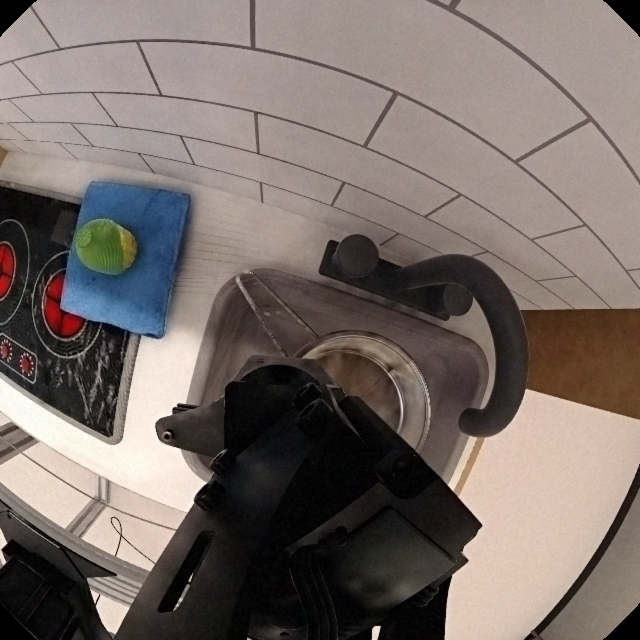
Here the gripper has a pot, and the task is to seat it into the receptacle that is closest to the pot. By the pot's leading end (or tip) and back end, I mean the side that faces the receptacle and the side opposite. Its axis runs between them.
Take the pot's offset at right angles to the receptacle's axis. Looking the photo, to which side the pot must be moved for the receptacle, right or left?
Right
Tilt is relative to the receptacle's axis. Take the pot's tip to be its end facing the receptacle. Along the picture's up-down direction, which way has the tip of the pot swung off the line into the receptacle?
Downward
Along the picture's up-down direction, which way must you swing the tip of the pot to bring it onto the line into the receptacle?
Upward
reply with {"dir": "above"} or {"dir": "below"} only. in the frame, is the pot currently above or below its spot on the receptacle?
{"dir": "above"}
